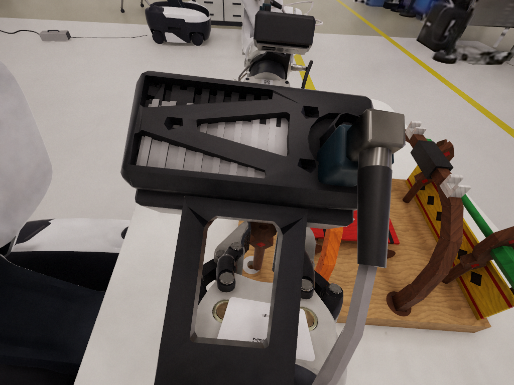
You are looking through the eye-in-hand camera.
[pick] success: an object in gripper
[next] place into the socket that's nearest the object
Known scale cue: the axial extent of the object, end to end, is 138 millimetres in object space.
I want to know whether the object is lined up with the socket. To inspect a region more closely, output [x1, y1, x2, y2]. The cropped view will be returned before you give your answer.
[210, 230, 310, 330]
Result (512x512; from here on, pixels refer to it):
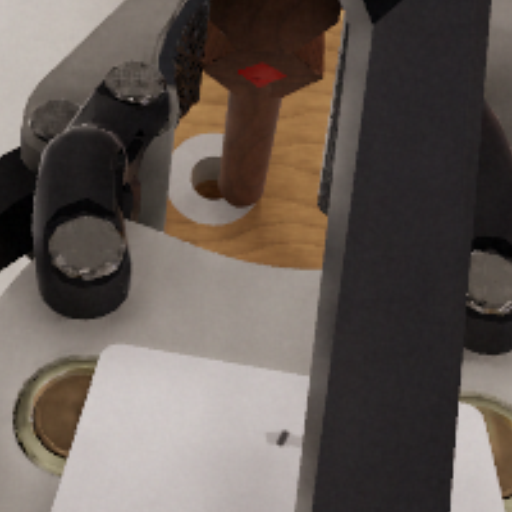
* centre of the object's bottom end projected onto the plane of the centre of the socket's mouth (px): (239, 200)
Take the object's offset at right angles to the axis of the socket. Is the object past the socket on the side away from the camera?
No
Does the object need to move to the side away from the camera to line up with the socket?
Yes
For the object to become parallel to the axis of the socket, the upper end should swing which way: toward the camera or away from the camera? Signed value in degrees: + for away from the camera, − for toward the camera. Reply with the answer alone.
5
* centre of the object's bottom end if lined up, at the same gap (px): (214, 167)
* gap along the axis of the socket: 5.7 mm
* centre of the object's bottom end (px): (240, 190)
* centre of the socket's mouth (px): (213, 177)
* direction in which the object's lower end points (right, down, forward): [-0.06, 0.61, 0.79]
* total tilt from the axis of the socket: 5 degrees
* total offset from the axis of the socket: 8.5 mm
